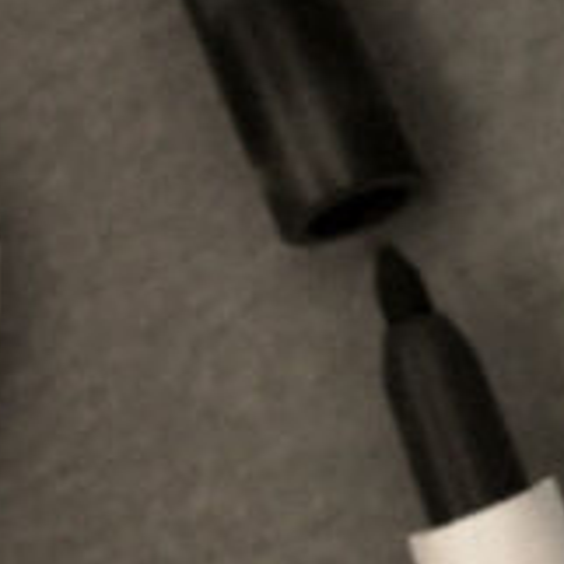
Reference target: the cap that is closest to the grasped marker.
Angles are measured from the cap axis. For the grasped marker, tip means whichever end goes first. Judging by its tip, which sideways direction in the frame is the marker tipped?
Right
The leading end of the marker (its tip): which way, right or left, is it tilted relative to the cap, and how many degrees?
Right, 4°
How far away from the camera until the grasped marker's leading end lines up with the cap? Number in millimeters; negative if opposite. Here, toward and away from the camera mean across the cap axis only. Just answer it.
8.7
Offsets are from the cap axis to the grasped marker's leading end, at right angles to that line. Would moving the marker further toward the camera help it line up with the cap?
No
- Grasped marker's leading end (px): (384, 247)
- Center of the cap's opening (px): (358, 211)
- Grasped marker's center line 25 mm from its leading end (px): (494, 532)
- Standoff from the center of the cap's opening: 6.2 mm
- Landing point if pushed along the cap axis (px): (353, 181)
